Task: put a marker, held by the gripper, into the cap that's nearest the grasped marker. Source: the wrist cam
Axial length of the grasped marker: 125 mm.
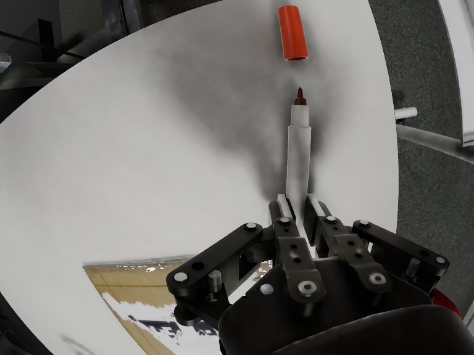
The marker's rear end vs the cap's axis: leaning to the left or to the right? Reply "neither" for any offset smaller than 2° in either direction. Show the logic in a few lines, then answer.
Leading end at [300, 86]
50 mm back along its center line: [298, 161]
If it were straight, that would be at [307, 161]
The difference has a component of 8.7 px to the left
At about 1.46 px/mm, that's 8.7 / 1.46 = 6.0 mm
Its rear end leans asin(6.0 / 50) = 7° that way, so its leading end points to the right
So: Left

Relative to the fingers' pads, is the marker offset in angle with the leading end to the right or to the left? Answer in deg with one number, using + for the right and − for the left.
0

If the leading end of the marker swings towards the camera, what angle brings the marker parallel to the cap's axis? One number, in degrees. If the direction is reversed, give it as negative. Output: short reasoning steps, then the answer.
If it were straight, the marker would be seen about 87° from end-on
It's seen about 85° from end-on
Its rear end leans 87 - 85 = 2° nearer to the camera, so its leading end points further from the camera
So: 2
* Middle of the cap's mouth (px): [296, 58]
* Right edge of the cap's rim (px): [305, 58]
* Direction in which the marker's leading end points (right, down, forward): [-0.02, -0.95, -0.30]
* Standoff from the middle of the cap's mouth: 18.9 mm
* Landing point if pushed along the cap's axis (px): [296, 58]
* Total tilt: 7°
